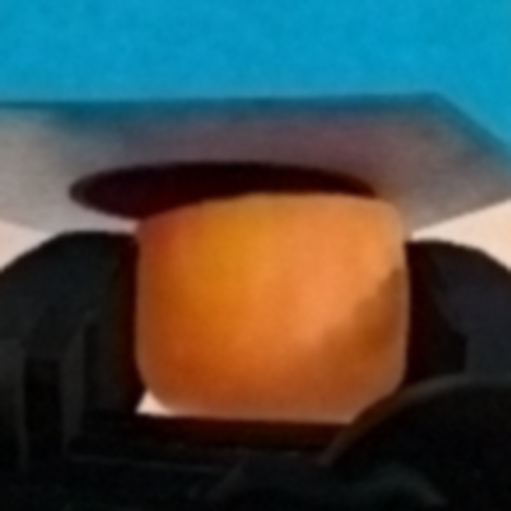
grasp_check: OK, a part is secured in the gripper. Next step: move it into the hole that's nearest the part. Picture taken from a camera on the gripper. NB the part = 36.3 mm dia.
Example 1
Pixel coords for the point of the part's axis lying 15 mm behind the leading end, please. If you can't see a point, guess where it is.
(273, 323)
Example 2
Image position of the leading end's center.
(265, 213)
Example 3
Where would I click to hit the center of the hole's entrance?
(221, 200)
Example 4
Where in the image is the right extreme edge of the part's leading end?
(391, 204)
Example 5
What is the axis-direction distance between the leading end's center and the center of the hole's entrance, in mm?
1.5
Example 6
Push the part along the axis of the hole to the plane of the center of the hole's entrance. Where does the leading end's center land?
(265, 202)
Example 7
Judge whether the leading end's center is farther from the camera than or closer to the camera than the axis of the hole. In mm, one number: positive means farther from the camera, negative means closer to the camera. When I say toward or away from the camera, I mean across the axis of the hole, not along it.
1.8
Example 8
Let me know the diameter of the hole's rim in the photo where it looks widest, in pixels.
278
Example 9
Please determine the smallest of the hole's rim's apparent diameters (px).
62
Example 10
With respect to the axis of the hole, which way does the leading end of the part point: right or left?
left
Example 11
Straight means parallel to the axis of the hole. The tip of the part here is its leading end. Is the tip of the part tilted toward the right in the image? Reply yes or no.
no
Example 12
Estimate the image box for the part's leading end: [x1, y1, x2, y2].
[137, 183, 392, 237]
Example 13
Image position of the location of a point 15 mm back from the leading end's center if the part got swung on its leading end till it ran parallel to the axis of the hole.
(266, 323)
